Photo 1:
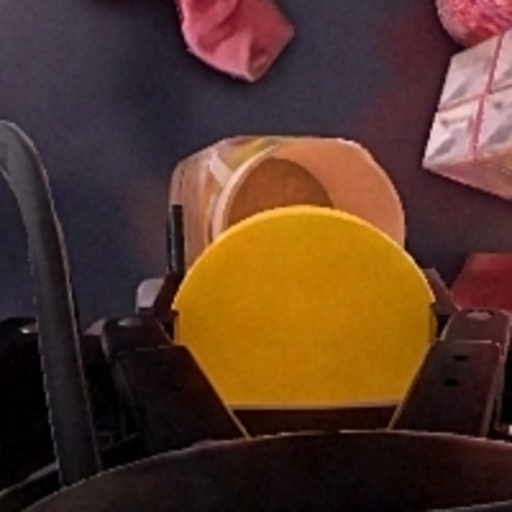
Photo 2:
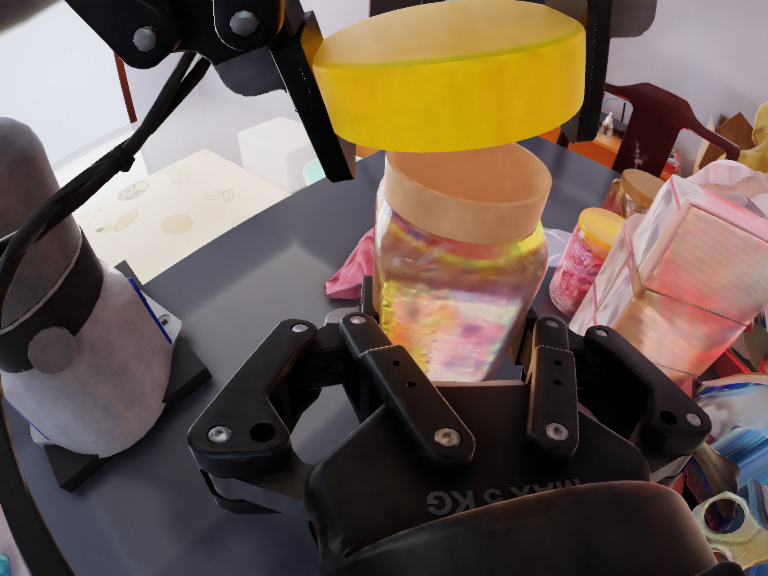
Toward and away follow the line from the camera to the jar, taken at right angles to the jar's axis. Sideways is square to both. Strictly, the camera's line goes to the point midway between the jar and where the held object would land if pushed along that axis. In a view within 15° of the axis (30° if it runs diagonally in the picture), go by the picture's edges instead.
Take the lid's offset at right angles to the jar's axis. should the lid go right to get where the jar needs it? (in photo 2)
yes
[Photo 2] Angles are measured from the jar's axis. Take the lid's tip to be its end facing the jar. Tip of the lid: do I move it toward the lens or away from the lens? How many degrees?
Toward the lens, 8°
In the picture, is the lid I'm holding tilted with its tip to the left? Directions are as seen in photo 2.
No
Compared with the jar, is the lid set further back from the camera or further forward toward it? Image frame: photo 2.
Further forward
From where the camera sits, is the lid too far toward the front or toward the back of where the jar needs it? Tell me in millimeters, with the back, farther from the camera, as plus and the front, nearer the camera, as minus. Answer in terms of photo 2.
-24.1 mm
